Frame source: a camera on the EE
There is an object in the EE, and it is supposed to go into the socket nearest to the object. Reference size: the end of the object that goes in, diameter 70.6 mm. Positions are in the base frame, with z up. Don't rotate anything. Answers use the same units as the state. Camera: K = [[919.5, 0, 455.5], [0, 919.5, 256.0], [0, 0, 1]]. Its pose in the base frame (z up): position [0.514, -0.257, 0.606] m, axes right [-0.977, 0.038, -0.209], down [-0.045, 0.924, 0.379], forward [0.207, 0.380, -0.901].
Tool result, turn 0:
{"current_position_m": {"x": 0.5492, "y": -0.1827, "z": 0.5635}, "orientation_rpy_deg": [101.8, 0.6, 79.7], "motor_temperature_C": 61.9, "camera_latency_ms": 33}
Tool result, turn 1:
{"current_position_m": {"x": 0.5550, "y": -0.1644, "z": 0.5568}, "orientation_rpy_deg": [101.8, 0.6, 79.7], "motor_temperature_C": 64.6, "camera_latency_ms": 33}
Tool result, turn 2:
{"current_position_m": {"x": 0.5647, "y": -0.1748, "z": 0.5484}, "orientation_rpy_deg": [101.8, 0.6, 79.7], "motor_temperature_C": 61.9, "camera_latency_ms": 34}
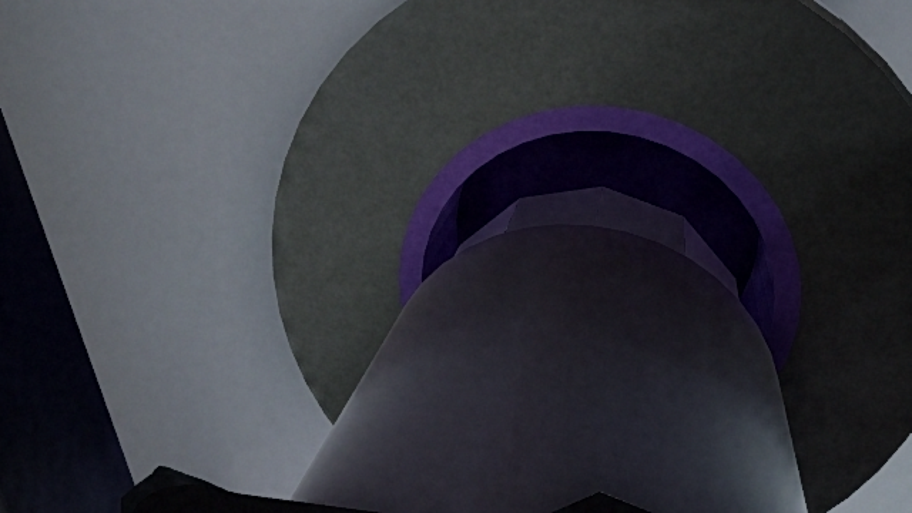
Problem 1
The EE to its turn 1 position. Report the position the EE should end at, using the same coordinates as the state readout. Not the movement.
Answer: {"x": 0.5550, "y": -0.1644, "z": 0.5568}
